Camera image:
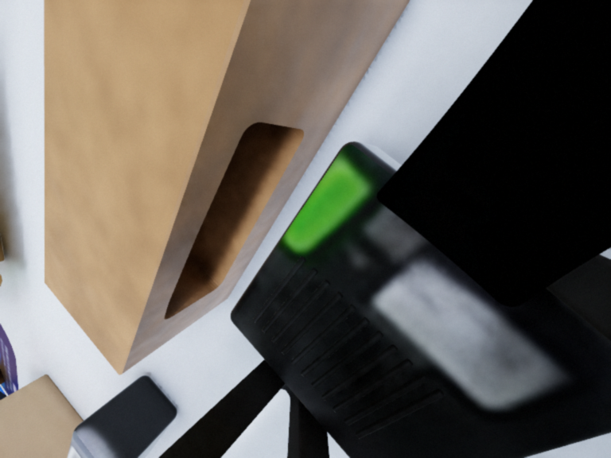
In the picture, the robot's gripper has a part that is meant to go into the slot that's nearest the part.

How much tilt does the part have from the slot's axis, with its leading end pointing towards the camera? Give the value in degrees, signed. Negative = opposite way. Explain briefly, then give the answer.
If it were straight, the part would be seen about 78° from end-on
It's seen about 76° from end-on
Its back end leans 78 - 76 = 2° closer to the camera, so its leading end points farther from the camera
So: -2

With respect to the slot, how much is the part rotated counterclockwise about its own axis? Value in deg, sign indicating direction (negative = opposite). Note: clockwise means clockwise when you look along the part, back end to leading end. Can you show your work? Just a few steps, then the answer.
Across its leading end, its midline runs from (245, 301) to (359, 140)
Matched to the slot, that would run from (246, 301) to (358, 140)
So it's rolled about 0°
So: 0

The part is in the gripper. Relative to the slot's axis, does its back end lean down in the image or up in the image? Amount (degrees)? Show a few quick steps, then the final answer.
Leading end at (290, 238)
50 mm back along its center line: (421, 364)
If it were straight, that would be at (422, 356)
The difference has a component of 7.2 px down in the image
At about 3.69 px/mm, that's 7.2 / 3.69 = 2.0 mm
Its back end leans asin(2.0 / 50) = 2° that way, so its leading end points up in the image
So: 2° down

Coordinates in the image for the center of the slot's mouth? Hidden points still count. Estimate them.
(227, 235)

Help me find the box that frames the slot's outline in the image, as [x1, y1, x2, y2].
[159, 119, 307, 324]

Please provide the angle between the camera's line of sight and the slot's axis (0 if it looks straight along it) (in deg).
68

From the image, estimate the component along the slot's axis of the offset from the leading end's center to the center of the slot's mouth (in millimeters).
15.9

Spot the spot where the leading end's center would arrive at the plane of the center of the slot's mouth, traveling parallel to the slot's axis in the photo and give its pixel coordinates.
(254, 206)

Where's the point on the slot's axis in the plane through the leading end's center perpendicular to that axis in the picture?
(263, 268)
